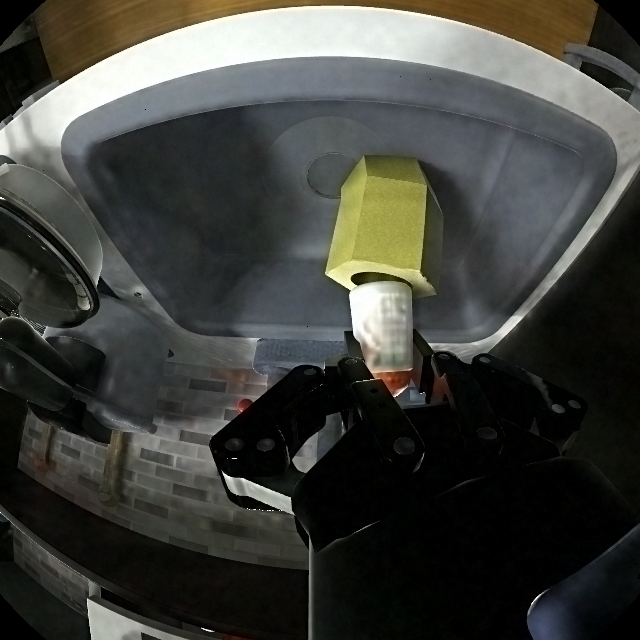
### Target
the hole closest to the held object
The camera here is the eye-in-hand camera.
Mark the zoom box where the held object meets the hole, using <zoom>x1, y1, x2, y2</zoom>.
<zoom>280, 240, 440, 400</zoom>
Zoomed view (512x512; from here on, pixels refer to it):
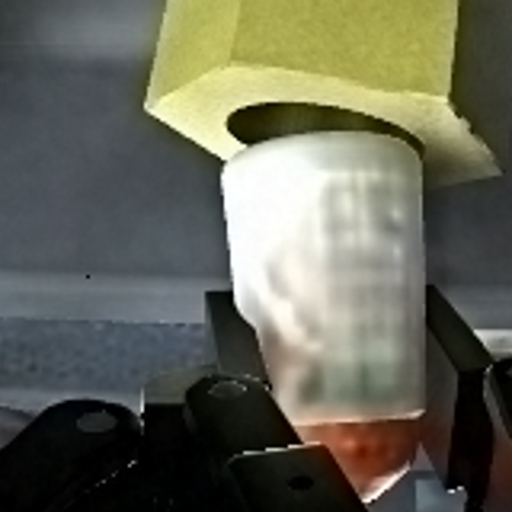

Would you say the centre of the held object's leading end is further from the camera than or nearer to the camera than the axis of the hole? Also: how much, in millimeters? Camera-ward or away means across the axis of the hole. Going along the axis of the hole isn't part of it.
2.4 mm nearer

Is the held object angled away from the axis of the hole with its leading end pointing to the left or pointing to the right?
left

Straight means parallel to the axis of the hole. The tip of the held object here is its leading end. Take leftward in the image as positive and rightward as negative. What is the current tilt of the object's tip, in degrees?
14°

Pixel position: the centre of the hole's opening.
[325, 141]

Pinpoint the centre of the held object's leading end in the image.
[320, 156]

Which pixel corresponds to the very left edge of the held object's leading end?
[223, 162]

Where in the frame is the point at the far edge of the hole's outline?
[321, 169]

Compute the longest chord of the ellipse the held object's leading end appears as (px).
193

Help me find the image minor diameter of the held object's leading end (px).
52

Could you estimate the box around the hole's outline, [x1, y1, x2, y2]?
[225, 102, 426, 174]

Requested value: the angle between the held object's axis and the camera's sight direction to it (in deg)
75

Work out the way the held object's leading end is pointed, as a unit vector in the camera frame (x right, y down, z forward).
[-0.03, -0.98, 0.17]

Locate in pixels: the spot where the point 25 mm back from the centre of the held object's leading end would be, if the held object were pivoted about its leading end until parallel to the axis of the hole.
[296, 295]

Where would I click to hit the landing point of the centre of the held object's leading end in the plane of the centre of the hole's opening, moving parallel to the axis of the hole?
[323, 136]
